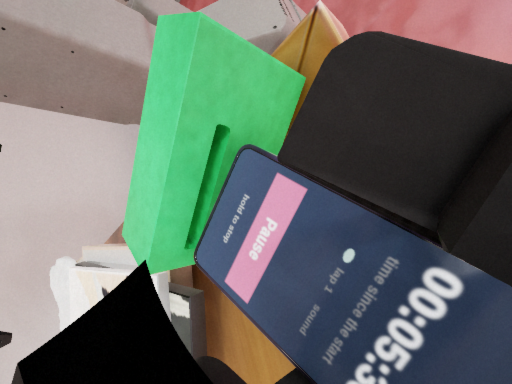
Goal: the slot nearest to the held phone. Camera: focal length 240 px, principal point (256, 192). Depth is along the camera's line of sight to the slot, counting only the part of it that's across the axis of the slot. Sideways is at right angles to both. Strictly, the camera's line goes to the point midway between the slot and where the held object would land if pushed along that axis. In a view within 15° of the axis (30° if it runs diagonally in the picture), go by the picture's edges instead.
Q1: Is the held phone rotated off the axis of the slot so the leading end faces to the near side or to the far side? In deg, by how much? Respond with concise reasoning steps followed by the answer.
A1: If it were straight, the held phone would be seen about 45° from end-on
It's seen about 54° from end-on
Its tail end leans 54 - 45 = 9° to the far side, so its leading end points to the near side
Final answer: Near side, 9 degrees
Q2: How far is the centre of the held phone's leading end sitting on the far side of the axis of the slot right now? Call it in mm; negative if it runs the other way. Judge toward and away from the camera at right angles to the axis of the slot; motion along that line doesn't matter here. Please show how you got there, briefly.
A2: Leading end at (218, 203), slot at (206, 192)
Gap along the axis ≈ 8.0 mm
Pushed straight in, it lands at (211, 196)
Its miss has a component of 6.9 px to the far side
Scale that way ≈ 1.27 px/mm
Offset = 6.9 / 1.27 = 5.4 mm
Final answer: 5.4
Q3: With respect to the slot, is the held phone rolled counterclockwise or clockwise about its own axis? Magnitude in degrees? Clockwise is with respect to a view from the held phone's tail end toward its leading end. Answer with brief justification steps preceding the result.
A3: Across its leading end, its midline runs from (196, 254) to (243, 145)
Matched to the slot, that would run from (201, 252) to (238, 144)
So it's rolled about 8° clockwise
Final answer: Clockwise, 8 degrees
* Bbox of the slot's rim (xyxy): [184, 124, 229, 249]
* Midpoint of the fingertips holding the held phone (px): (359, 303)
